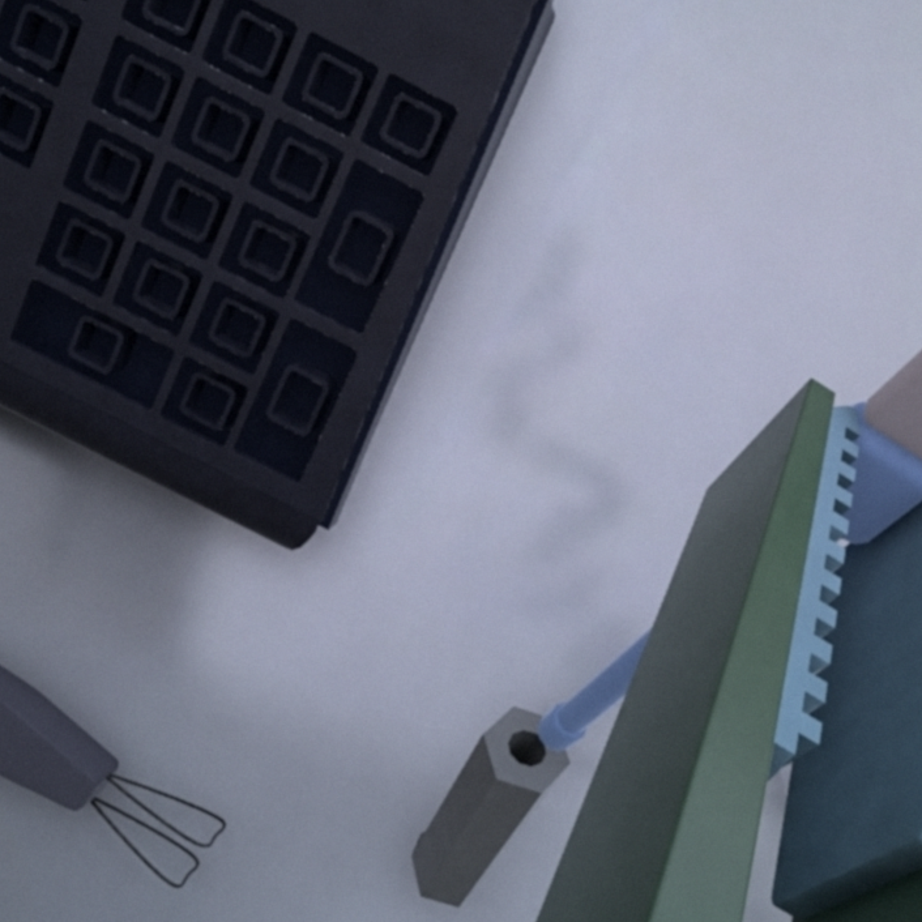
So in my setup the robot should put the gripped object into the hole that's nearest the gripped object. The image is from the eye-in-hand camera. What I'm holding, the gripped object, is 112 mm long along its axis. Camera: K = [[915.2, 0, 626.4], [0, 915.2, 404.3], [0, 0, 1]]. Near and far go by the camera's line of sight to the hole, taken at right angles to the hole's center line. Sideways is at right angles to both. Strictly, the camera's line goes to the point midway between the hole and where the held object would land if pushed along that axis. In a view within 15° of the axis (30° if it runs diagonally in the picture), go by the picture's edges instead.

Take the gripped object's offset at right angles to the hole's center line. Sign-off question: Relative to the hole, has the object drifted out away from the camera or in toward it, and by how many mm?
In toward the camera, 5 mm

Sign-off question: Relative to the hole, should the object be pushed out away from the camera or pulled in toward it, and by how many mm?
Out away from the camera, 5 mm

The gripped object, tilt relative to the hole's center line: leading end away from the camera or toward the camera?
Away

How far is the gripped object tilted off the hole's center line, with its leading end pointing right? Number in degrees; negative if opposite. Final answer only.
-7

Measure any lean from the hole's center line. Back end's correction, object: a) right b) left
b

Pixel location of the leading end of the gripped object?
[554, 733]

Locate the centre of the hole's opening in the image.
[527, 748]

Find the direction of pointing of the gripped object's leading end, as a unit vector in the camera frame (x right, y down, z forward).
[-0.44, 0.57, 0.69]

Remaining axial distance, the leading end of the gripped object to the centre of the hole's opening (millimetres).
17 mm

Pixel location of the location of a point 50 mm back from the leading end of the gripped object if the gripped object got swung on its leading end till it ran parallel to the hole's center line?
[659, 579]

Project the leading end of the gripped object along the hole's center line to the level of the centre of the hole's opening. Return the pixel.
[526, 773]
